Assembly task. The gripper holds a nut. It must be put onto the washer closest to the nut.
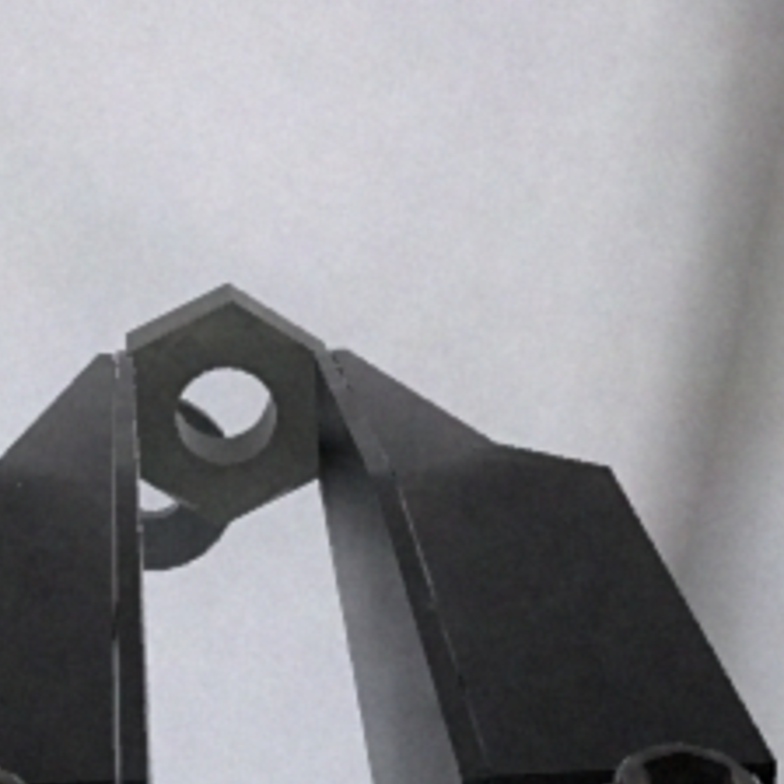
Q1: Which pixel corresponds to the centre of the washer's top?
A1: (151, 485)
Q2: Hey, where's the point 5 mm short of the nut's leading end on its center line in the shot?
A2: (225, 411)
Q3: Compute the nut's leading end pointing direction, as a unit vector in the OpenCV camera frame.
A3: [0.00, -0.15, 0.99]
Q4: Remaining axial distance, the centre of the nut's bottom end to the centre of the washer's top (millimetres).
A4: Hard to tell from nearly end-on: probably 1 to 16 mm. A look from the side would help.
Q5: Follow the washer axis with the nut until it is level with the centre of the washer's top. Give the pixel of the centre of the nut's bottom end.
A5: (218, 377)
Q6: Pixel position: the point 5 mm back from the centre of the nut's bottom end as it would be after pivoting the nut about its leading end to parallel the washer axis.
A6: (223, 399)
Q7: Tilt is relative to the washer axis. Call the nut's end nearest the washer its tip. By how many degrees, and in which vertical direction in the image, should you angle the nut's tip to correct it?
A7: 10° down
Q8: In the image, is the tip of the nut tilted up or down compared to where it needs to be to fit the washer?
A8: up
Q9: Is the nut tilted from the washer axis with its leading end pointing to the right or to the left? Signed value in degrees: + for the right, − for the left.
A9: -1
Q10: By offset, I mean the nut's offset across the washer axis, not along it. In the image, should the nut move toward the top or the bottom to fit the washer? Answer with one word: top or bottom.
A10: bottom
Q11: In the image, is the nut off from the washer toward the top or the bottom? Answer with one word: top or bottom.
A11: top
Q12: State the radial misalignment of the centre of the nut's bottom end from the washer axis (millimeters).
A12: 9 mm
